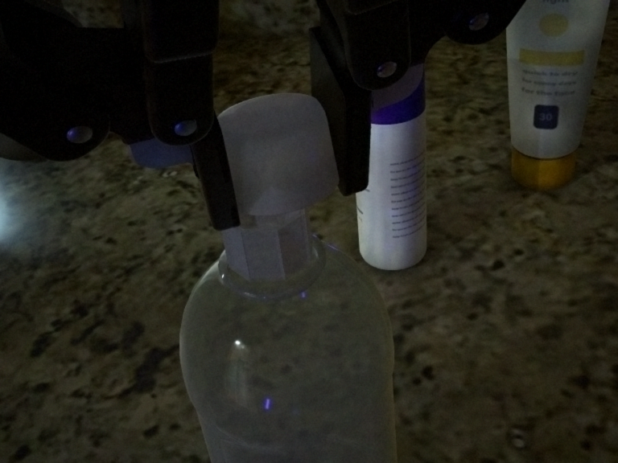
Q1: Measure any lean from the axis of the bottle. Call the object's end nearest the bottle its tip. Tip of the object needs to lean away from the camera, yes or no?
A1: Yes

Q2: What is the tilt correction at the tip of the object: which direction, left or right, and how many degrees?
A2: Left, 3°

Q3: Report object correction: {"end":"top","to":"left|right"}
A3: {"end":"top","to":"right"}

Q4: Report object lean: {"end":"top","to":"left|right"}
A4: {"end":"top","to":"left"}

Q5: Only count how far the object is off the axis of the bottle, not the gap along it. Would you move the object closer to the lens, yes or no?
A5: No

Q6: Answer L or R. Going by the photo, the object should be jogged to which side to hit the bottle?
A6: L
